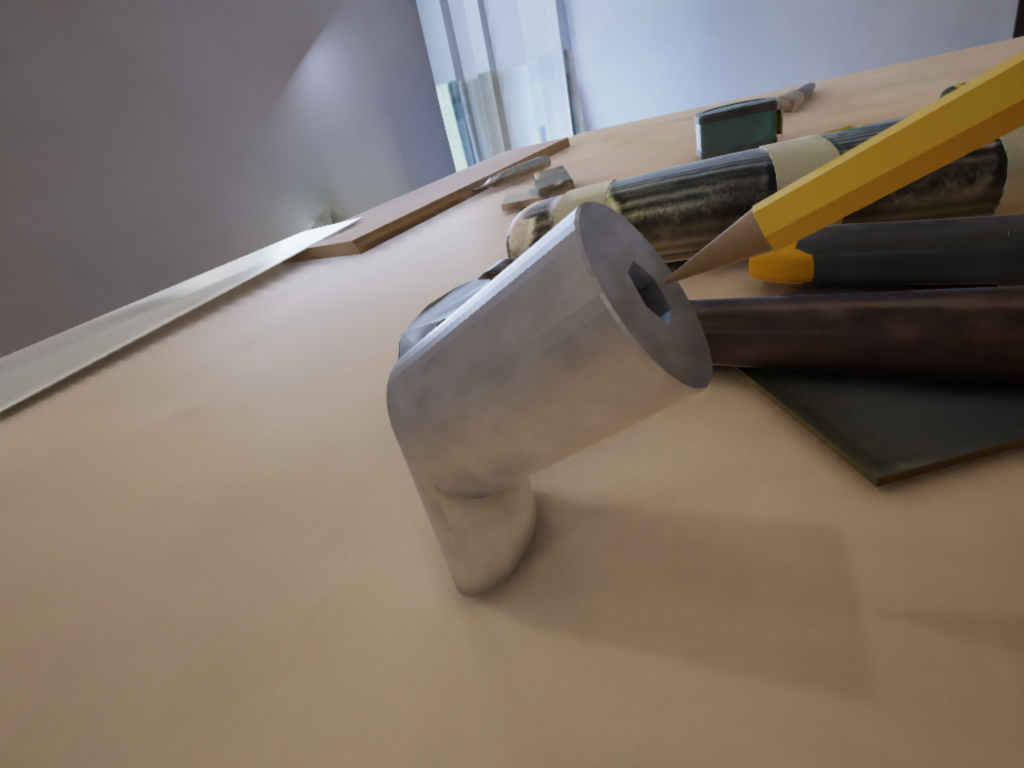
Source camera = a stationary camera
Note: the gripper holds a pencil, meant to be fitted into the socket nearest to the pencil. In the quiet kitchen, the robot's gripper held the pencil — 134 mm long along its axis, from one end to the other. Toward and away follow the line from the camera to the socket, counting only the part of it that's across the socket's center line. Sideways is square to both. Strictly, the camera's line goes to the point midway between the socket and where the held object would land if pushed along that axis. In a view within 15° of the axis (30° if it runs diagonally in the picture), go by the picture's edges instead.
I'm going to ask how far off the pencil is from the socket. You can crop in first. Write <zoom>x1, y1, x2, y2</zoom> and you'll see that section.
<zoom>590, 130, 850, 390</zoom>
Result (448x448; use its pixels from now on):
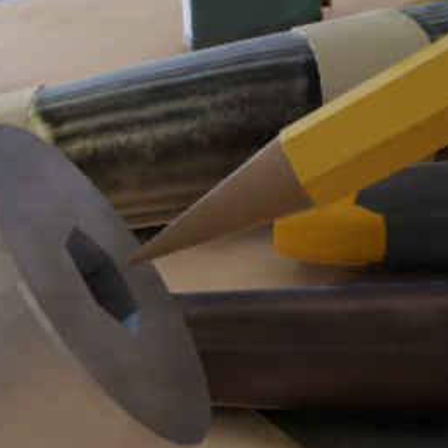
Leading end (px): (129, 262)
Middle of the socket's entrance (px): (104, 278)
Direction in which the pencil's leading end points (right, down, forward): [-0.74, 0.38, 0.56]
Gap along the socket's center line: 3.4 mm
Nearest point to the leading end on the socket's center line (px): (133, 259)
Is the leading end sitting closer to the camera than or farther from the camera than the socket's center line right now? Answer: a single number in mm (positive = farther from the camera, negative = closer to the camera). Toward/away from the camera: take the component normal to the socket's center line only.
-1.7
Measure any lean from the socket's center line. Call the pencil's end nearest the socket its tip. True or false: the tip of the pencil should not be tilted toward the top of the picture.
True
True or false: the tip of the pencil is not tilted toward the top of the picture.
False
